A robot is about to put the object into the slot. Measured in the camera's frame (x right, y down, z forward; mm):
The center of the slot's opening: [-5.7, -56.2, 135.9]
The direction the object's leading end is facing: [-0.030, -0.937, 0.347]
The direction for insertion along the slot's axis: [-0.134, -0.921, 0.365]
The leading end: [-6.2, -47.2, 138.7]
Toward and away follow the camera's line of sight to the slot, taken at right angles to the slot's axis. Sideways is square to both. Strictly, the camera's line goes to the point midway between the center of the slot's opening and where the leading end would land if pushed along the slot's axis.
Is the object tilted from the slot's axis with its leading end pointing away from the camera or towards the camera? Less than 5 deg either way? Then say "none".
none
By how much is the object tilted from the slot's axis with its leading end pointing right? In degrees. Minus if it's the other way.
6
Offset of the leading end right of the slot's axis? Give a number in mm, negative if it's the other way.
-1.9
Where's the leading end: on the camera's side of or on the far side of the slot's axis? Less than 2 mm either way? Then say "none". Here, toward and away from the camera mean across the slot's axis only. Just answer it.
Far side
